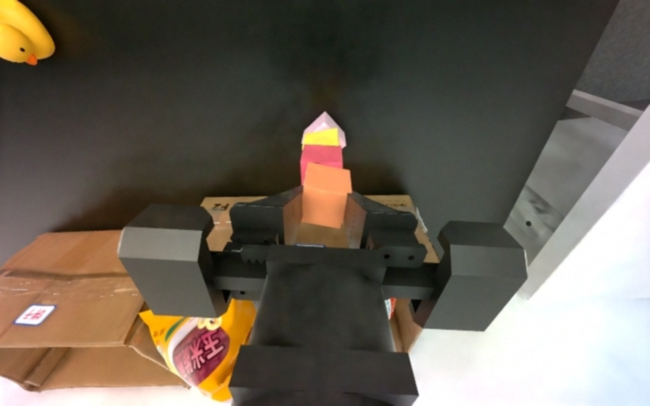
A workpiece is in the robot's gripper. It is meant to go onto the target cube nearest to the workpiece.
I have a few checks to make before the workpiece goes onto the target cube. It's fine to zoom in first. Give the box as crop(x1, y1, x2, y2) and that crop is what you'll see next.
crop(280, 140, 380, 240)
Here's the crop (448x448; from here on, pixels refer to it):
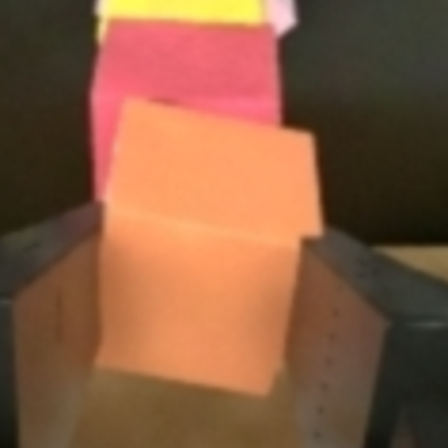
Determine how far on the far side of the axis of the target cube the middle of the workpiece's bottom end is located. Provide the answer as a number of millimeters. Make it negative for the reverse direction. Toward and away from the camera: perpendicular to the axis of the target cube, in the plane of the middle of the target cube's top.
0
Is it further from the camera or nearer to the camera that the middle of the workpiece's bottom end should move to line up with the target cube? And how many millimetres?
0 mm
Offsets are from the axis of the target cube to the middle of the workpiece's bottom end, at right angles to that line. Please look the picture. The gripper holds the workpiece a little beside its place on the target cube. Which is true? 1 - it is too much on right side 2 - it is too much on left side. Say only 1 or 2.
1
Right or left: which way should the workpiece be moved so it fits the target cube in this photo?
left
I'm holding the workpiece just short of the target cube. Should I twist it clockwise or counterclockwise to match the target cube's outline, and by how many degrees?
Counterclockwise, 11.1 degrees.
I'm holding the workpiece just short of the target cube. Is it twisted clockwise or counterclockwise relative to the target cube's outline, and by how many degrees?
Clockwise, 11.1 degrees.
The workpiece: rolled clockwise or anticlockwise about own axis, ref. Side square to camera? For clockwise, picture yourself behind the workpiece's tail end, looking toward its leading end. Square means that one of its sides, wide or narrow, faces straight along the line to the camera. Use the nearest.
Clockwise
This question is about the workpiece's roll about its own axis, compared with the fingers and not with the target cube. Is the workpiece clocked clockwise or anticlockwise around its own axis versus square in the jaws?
Clockwise
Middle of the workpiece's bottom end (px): (199, 189)
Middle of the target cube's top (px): (184, 183)
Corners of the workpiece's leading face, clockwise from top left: (125, 92), (313, 132), (264, 273), (95, 240)
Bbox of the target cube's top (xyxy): [90, 95, 282, 260]
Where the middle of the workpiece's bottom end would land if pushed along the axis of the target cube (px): (199, 182)
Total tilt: 1.1°
